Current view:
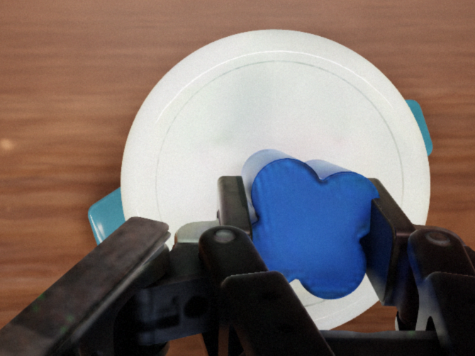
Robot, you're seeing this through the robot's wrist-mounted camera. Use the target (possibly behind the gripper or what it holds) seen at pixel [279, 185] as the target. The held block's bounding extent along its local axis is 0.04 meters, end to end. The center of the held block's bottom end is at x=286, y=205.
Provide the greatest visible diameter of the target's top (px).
295
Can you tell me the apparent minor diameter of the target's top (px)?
291
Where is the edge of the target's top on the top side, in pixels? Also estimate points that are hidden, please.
x=279, y=37
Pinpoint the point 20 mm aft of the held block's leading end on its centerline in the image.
x=296, y=216
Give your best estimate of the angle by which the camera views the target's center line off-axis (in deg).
9.8
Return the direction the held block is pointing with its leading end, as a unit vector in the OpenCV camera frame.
[-0.02, -0.07, 1.00]
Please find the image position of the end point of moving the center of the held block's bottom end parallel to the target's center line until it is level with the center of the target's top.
x=281, y=203
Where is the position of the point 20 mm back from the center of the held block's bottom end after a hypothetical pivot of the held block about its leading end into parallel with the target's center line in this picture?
x=298, y=211
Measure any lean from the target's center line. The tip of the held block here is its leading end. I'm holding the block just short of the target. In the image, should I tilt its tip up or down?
Down
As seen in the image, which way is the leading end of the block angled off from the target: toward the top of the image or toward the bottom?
top
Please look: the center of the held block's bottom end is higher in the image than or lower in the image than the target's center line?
Lower
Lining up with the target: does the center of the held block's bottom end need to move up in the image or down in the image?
Up
